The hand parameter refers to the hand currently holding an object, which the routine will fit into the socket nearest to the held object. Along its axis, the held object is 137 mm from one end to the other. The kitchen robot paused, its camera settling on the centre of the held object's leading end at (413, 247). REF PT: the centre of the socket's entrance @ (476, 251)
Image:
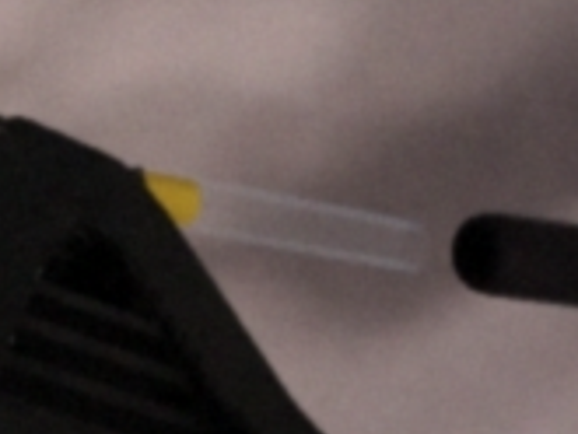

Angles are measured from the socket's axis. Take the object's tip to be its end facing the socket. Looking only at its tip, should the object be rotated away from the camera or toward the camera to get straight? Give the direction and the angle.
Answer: Toward the camera, 3°
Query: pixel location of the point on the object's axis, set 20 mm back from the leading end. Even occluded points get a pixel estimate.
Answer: (271, 219)
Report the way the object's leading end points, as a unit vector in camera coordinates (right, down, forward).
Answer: [0.81, 0.24, 0.54]
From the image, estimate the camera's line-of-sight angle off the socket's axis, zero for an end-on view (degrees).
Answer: 49
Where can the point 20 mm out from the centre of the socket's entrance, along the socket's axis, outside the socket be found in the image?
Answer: (334, 227)
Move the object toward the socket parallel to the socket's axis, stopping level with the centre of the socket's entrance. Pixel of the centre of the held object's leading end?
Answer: (474, 257)
